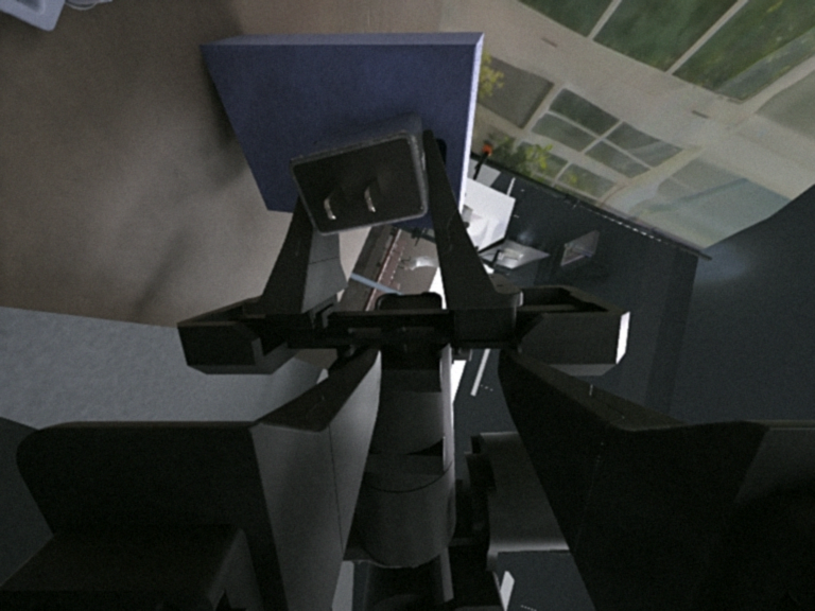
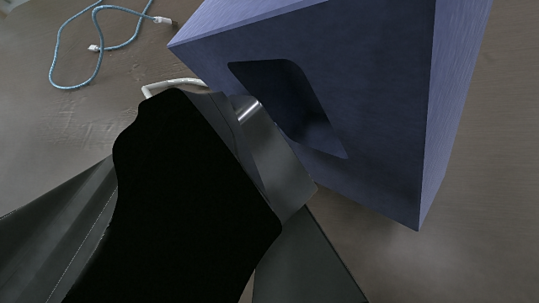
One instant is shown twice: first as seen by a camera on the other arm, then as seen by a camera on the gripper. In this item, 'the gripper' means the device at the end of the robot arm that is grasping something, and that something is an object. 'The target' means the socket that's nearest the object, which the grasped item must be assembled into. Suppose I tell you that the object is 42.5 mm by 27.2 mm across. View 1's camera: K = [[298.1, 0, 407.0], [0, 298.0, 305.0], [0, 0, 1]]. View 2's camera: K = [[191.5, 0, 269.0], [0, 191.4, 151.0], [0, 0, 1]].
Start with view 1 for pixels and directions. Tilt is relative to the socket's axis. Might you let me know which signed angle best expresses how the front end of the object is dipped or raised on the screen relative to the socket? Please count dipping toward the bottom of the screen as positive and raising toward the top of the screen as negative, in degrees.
+10°

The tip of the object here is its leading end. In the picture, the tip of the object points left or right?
left

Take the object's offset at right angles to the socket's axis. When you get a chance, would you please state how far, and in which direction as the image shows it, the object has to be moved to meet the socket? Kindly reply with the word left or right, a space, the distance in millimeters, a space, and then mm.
right 8.3 mm

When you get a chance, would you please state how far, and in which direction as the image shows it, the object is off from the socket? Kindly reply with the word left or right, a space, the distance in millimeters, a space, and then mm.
left 8.3 mm

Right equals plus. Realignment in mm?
8.3 mm

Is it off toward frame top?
Yes

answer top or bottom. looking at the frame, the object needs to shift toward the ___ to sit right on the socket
bottom

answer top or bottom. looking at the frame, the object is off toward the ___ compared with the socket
top

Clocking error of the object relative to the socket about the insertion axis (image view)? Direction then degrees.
CCW 13 deg
